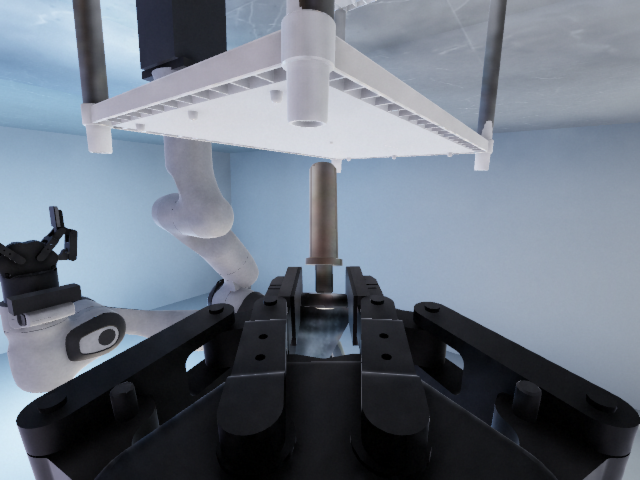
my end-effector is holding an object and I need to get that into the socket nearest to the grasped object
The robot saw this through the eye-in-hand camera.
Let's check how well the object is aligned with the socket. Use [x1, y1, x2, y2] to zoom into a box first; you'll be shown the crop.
[250, 80, 440, 270]
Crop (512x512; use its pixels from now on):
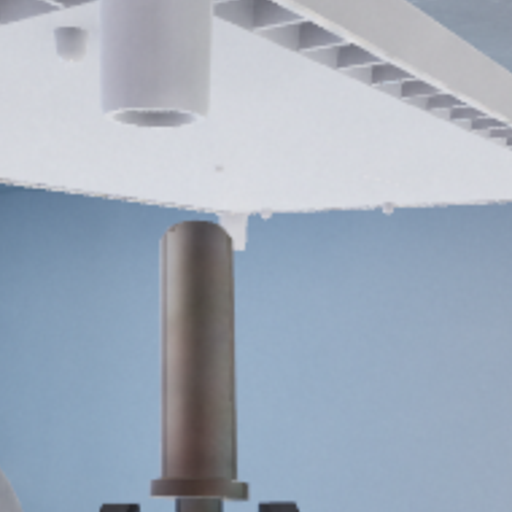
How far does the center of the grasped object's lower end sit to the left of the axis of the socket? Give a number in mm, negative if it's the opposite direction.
-8
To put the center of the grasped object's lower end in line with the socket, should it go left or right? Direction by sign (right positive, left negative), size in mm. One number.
-8
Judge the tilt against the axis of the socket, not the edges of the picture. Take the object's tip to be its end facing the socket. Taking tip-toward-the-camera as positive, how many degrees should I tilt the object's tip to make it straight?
13 degrees
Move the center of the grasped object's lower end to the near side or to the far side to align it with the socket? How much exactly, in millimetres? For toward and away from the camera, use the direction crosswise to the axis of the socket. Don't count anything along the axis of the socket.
Hard to tell from this view: probably between 4 mm to the near side and 7 mm to the far side. I'd look again from closer, or from another side.
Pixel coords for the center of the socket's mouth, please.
(154, 118)
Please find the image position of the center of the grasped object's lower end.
(196, 228)
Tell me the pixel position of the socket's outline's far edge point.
(155, 126)
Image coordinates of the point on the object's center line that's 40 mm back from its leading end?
(191, 439)
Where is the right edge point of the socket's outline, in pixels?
(196, 119)
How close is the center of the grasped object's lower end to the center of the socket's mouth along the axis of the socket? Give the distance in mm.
20 mm
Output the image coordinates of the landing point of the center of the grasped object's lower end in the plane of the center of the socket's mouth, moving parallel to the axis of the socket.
(198, 119)
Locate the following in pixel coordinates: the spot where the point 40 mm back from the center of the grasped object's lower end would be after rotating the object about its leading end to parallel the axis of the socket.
(192, 436)
